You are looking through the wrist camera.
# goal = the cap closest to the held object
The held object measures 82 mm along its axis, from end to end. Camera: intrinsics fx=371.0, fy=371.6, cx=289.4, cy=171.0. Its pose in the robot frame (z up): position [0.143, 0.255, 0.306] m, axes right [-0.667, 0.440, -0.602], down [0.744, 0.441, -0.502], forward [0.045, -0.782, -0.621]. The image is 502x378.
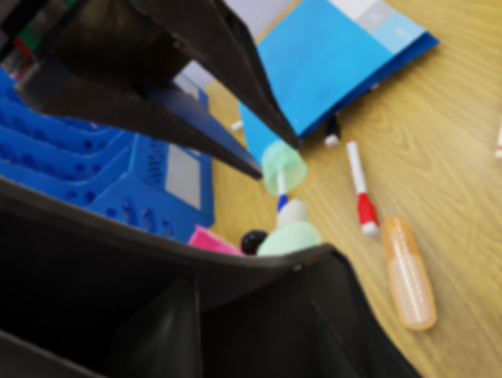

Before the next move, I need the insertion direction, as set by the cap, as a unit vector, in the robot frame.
[-0.17, -0.96, -0.20]
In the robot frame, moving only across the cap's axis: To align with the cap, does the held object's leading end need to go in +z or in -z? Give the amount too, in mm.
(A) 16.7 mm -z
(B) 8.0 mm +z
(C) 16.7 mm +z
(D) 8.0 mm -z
D
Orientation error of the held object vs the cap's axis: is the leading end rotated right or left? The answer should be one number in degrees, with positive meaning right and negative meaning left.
14
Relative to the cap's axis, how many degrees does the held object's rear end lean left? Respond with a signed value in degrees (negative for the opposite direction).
14
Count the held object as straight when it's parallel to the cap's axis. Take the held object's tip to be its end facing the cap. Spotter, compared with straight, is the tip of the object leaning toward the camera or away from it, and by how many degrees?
Away from the camera, 8°
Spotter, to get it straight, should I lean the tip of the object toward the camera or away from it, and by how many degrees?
Toward the camera, 8°
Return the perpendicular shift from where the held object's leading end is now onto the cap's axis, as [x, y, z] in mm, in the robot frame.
[3.6, 1.1, -8.0]
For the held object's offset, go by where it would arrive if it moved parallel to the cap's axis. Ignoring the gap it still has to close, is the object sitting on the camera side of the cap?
Yes
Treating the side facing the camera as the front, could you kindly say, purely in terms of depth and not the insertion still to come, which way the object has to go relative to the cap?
Toward the back
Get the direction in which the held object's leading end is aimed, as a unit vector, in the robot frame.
[-0.32, -0.85, -0.41]
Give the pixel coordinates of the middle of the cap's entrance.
[286, 178]
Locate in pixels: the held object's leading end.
[295, 200]
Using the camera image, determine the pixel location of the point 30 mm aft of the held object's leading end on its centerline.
[289, 240]
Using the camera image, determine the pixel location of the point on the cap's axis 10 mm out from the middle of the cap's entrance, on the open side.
[290, 187]
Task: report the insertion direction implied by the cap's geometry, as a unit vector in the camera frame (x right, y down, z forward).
[-0.19, -0.45, 0.87]
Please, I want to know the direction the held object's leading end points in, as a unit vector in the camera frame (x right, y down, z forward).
[0.08, -0.41, 0.91]
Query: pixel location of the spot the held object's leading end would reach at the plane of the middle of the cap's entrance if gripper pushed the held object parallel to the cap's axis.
[281, 164]
